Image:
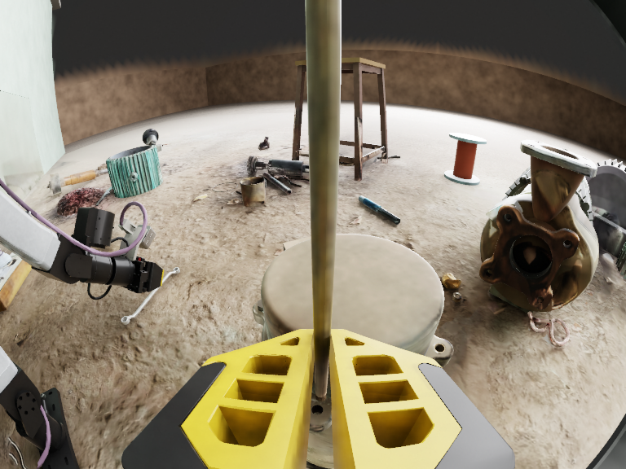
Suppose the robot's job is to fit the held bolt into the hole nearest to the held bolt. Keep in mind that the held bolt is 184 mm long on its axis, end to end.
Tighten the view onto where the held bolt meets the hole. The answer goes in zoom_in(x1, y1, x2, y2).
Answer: zoom_in(270, 350, 370, 450)
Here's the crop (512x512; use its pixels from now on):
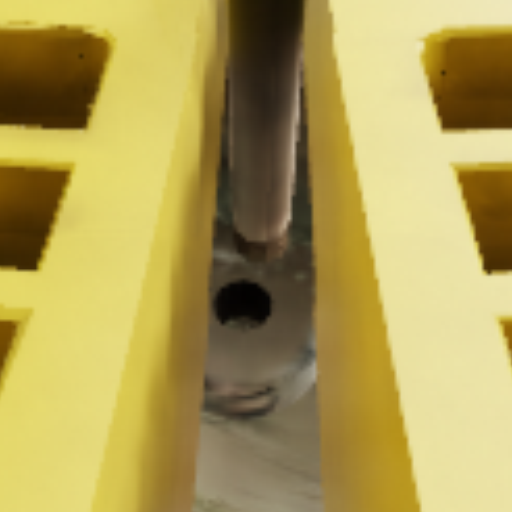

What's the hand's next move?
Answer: Swing the held bolt's top 8° farther from the camera, pivoting on its bottom. Shift the held bolt 1.8 mm left and 3.6 mm closer to the camera. Then push it straight in.
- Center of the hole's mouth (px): (242, 305)
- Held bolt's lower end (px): (260, 241)
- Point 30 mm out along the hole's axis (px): (240, 167)
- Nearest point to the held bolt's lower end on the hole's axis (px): (241, 272)
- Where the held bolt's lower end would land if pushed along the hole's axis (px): (260, 275)
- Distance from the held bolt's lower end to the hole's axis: 4.0 mm
